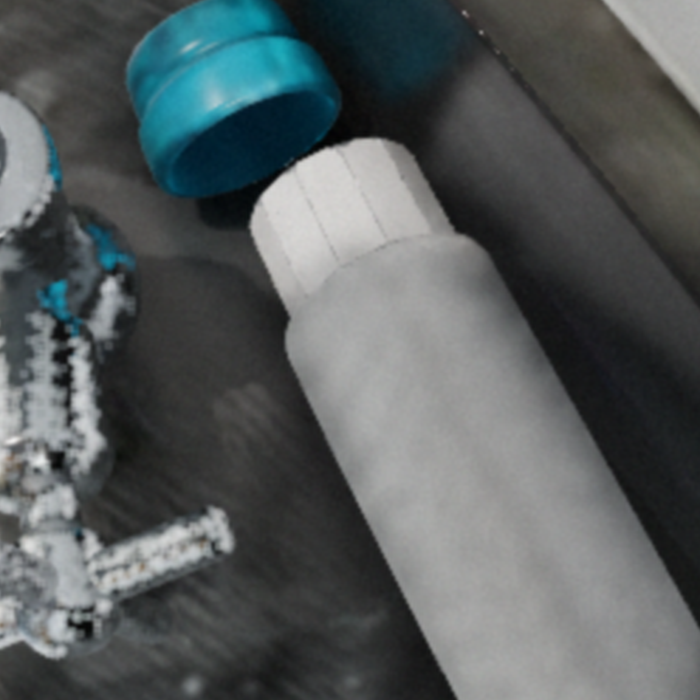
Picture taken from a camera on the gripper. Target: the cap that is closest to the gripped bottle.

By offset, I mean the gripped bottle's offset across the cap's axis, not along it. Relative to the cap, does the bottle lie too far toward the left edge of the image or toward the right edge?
It lies too far toward the right edge.

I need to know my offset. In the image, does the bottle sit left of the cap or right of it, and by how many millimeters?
Right of it, 9.2 mm

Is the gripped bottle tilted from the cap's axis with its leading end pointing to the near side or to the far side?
Far side

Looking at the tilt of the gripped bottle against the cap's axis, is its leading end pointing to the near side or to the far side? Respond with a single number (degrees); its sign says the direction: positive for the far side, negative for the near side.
12

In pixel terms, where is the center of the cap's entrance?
(252, 145)

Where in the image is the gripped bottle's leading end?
(332, 196)

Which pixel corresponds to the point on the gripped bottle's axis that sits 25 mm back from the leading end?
(387, 304)

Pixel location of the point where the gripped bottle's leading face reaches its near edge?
(312, 152)

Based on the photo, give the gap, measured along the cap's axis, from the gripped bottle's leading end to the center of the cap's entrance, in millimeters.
17.0 mm

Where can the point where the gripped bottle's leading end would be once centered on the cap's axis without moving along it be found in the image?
(288, 219)

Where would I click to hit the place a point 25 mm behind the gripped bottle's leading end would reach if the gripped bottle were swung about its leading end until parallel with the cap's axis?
(392, 311)

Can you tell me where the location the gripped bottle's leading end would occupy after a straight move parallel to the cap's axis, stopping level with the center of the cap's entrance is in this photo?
(294, 123)
